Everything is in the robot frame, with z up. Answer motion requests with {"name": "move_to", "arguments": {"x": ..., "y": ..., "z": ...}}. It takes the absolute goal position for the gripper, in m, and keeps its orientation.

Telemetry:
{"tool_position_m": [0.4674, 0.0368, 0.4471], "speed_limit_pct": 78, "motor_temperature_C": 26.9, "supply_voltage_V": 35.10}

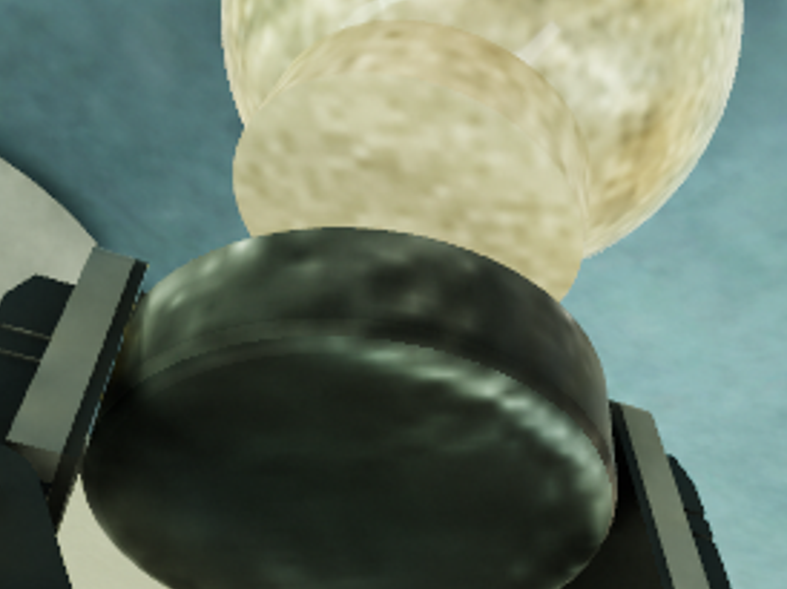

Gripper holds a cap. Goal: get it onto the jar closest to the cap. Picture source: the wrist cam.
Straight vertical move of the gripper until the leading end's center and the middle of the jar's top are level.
{"name": "move_to", "arguments": {"x": 0.4674, "y": 0.0368, "z": 0.4159}}

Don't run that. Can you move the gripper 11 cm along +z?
{"name": "move_to", "arguments": {"x": 0.4674, "y": 0.0368, "z": 0.5571}}
